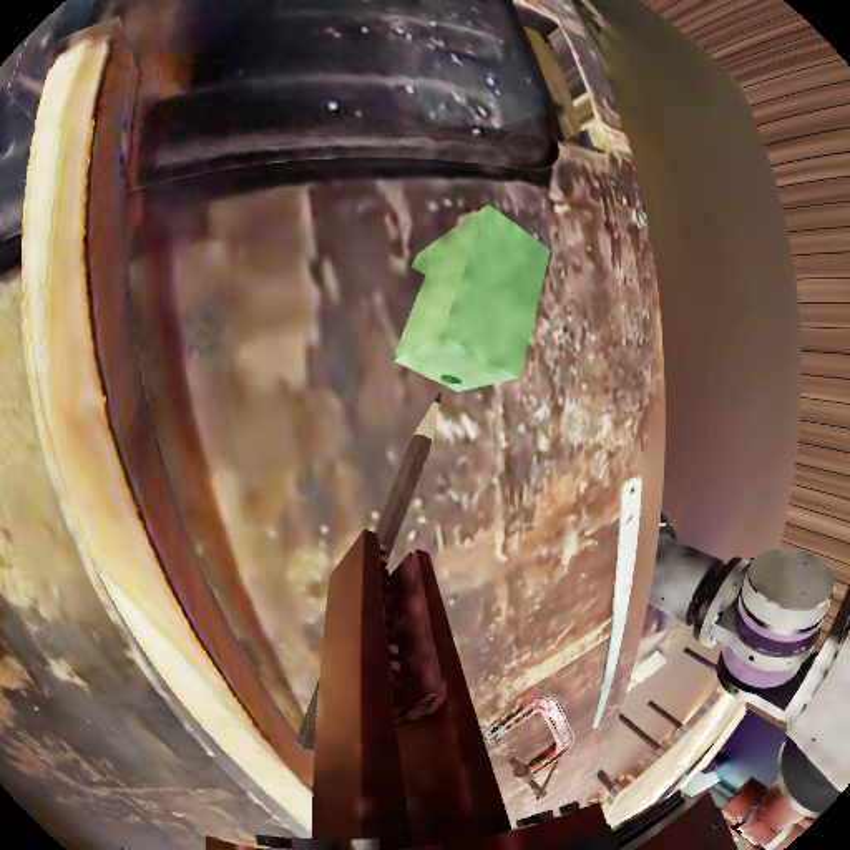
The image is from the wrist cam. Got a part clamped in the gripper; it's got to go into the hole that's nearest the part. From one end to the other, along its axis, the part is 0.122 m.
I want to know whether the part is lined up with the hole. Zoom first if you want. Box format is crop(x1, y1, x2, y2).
crop(360, 310, 530, 480)
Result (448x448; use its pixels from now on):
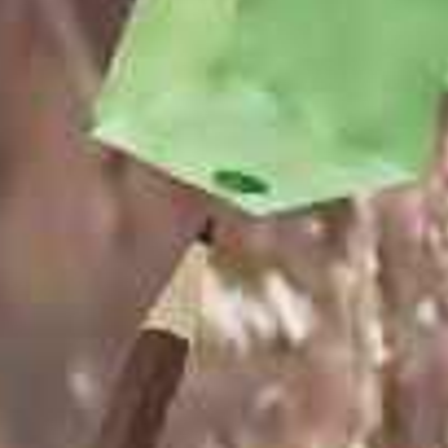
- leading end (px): (212, 217)
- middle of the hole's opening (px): (239, 182)
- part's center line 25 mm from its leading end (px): (140, 408)
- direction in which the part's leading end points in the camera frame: [0.34, -0.89, 0.30]
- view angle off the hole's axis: 70.9°
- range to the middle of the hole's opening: 12.6 cm
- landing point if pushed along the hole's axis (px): (227, 173)

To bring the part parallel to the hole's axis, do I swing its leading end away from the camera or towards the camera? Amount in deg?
towards, 6.3°

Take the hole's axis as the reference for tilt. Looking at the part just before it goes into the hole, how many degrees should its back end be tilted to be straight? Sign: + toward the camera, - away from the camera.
-6.3°

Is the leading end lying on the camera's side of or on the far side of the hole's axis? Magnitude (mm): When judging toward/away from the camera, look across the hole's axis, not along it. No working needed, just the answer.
camera's side, 2.0 mm
